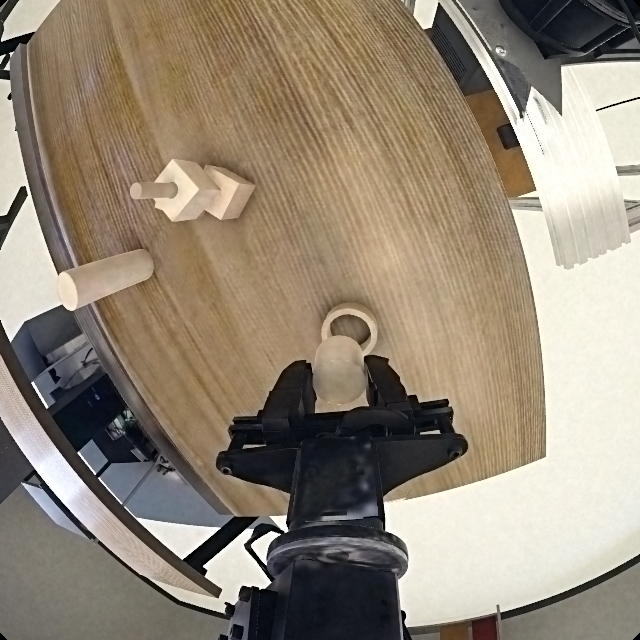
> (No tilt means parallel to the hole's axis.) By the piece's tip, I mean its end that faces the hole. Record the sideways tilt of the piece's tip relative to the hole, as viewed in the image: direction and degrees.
Left, 7°
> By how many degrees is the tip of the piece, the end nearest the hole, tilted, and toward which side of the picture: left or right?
7° to the left
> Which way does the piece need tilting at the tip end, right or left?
Right
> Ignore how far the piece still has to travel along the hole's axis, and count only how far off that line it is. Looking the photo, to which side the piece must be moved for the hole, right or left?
Right
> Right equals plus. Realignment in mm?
2.5 mm
